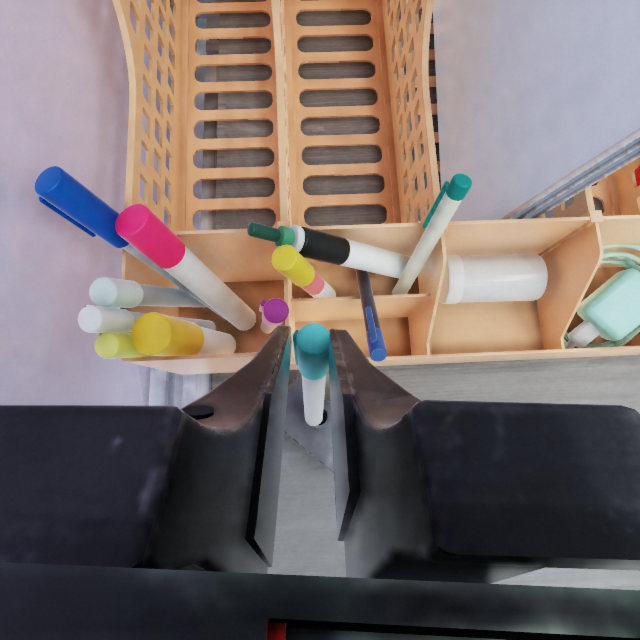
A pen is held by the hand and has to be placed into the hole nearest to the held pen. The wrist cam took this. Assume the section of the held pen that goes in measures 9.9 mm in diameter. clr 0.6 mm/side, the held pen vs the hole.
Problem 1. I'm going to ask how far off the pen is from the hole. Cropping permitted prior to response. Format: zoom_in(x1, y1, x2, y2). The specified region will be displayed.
zoom_in(250, 380, 350, 480)
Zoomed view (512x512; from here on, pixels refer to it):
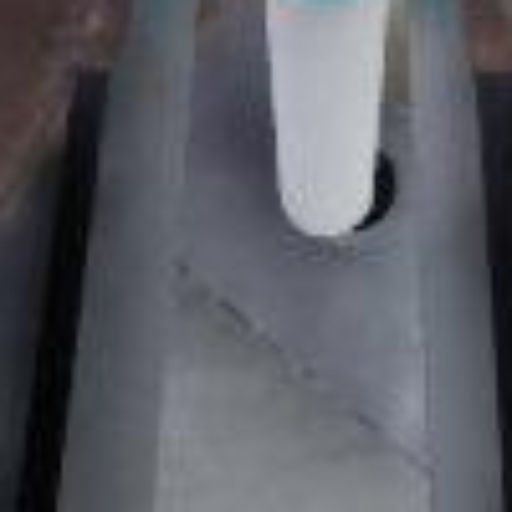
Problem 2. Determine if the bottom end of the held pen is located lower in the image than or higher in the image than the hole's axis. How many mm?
0 mm
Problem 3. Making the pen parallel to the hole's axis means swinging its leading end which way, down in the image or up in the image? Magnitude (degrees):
up, 16 degrees
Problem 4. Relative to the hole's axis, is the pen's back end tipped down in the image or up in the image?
up
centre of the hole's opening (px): x=357, y=195
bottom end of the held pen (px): x=326, y=193
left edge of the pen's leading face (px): x=280, y=193
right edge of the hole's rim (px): x=408, y=195
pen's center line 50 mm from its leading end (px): x=326, y=52
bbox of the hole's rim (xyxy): [305, 143, 408, 248]
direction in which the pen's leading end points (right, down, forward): [-0.01, 0.45, 0.89]
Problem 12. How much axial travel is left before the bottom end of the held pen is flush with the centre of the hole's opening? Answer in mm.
Can't tell exactly when looking along the axis: roughly 0 to 18 mm. A side view would help.
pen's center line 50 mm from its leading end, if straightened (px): x=328, y=210
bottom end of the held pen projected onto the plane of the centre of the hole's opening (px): x=326, y=191
